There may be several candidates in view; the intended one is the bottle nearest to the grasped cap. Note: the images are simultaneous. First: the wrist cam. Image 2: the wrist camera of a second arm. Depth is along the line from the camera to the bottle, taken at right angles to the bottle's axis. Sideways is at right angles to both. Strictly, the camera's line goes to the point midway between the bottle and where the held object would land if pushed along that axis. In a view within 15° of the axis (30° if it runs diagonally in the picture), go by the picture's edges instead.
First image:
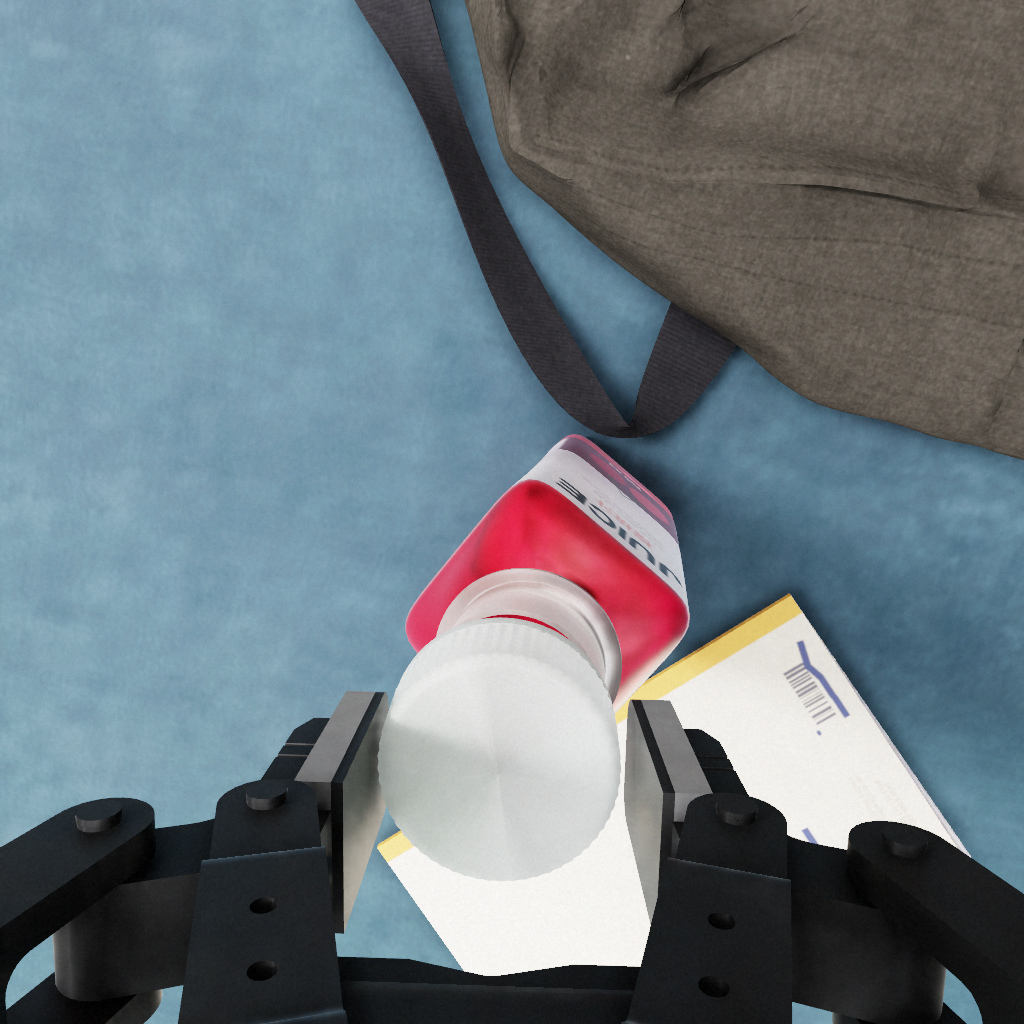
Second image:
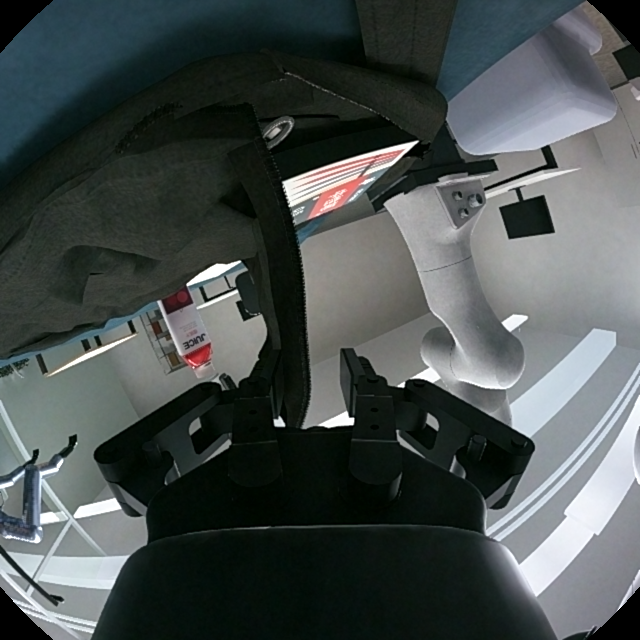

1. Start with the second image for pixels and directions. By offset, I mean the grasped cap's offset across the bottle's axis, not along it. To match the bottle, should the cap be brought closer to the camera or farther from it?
Closer

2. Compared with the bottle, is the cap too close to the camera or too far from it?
Too far

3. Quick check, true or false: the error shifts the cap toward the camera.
False

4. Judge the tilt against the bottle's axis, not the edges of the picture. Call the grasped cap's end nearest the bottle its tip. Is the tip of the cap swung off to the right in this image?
No.

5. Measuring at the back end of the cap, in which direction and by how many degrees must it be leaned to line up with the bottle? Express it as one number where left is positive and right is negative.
+7°

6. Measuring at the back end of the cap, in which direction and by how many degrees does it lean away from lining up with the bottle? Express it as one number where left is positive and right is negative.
-7°

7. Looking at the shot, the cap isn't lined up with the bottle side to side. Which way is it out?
Right

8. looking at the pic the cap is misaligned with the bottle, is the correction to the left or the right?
to the left
